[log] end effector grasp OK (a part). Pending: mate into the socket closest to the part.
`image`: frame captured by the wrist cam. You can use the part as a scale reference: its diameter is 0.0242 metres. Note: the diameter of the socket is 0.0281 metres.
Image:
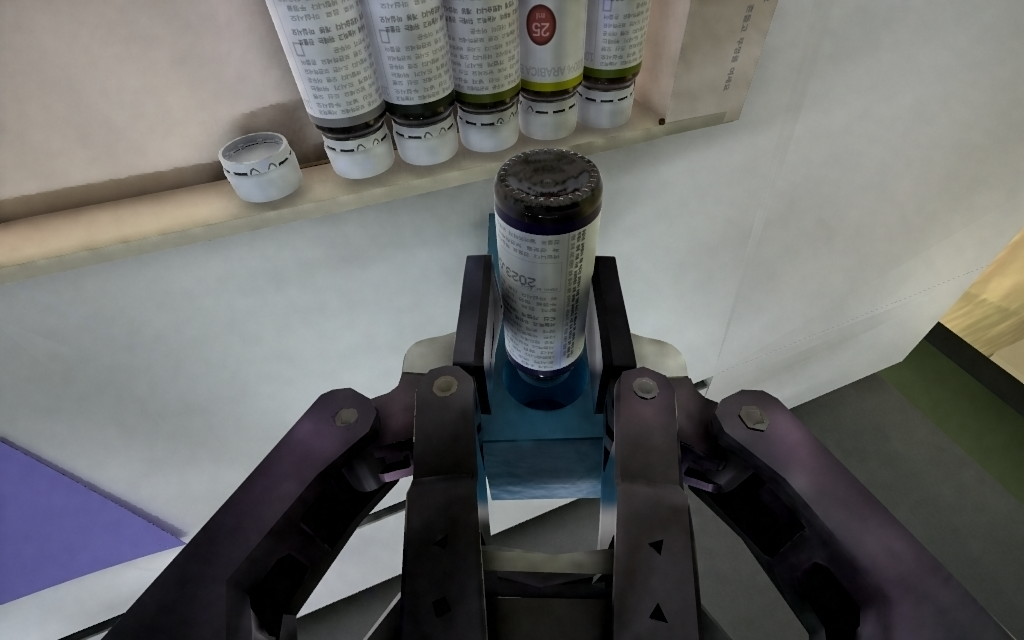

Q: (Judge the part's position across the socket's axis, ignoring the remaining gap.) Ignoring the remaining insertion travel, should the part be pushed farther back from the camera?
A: No.
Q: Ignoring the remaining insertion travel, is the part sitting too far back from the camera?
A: Yes.
